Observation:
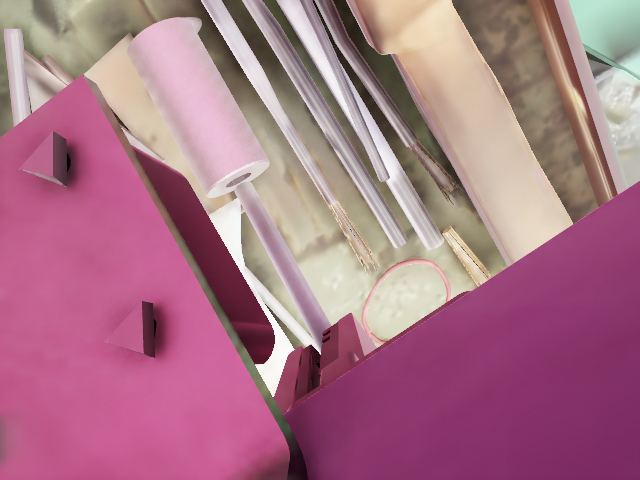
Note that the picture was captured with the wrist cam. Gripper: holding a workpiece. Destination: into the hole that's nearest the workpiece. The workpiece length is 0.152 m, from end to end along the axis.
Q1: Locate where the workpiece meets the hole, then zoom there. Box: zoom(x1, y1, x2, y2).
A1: zoom(180, 160, 300, 280)
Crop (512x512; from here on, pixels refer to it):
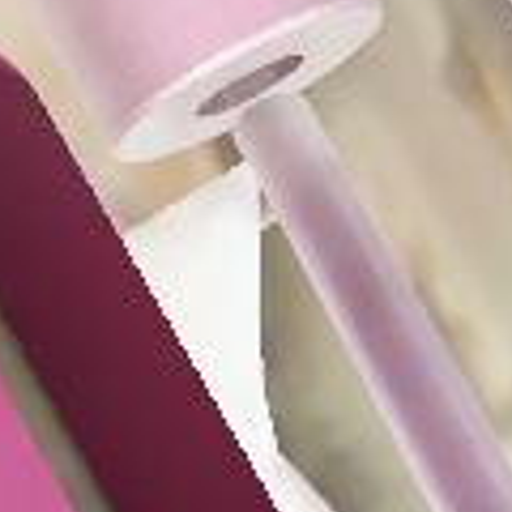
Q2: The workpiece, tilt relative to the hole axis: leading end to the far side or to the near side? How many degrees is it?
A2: 23° to the far side
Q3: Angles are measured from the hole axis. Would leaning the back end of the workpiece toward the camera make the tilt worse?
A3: Yes
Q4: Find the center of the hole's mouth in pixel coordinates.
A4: (250, 85)
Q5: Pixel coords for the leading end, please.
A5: (270, 119)
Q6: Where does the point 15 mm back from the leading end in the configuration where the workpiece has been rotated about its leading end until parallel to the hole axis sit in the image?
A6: (395, 342)
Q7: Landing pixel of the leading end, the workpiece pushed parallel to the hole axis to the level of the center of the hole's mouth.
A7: (249, 82)
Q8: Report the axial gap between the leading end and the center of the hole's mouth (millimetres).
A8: 2.5
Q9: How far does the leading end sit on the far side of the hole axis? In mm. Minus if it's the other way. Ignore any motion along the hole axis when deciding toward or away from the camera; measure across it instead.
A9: -1.0
